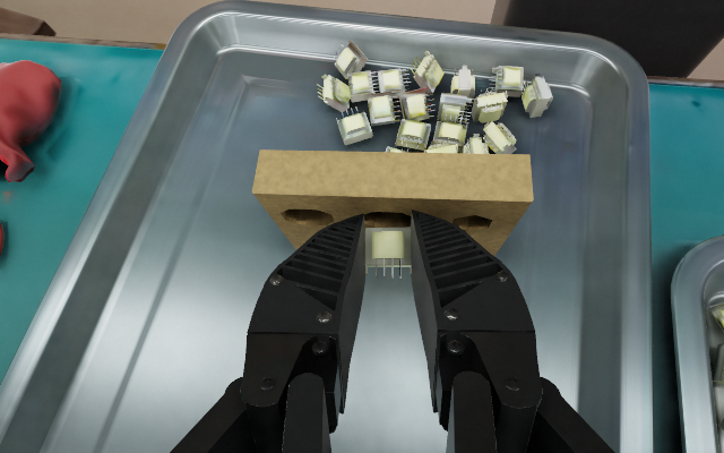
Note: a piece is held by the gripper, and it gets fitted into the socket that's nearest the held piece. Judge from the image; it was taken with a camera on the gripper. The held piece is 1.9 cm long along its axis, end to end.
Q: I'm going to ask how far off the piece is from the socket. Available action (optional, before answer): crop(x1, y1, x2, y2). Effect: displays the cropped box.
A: crop(320, 180, 440, 300)
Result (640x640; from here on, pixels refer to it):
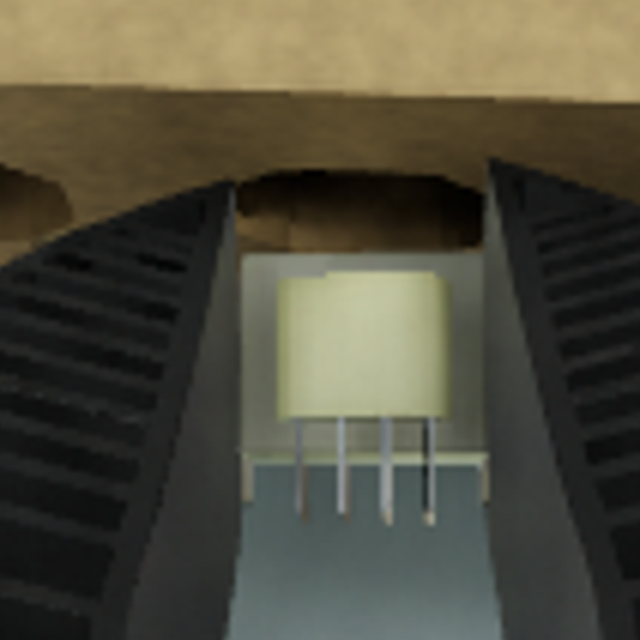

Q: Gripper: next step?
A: Tilt the piece's back end 3° left and 9° to the near side, pivoting on its leading end. Then push it straight in.
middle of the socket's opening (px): (361, 215)
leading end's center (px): (364, 260)
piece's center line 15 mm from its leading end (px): (365, 466)
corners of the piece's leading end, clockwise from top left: (240, 252), (487, 249), (485, 268), (247, 270)
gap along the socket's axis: 0.35 cm
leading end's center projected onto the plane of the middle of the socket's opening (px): (367, 216)
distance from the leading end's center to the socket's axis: 0.04 cm
